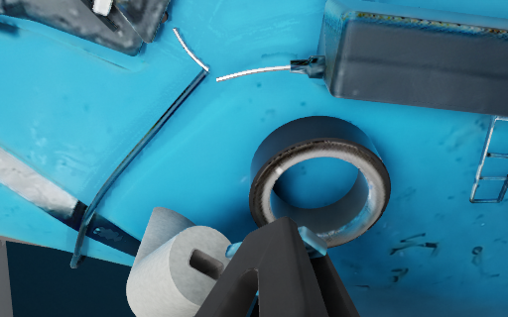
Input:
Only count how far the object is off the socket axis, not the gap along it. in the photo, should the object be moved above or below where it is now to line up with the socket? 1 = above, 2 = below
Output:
1
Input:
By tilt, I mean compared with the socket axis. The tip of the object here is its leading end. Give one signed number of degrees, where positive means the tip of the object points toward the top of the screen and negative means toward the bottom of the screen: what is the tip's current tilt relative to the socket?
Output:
10
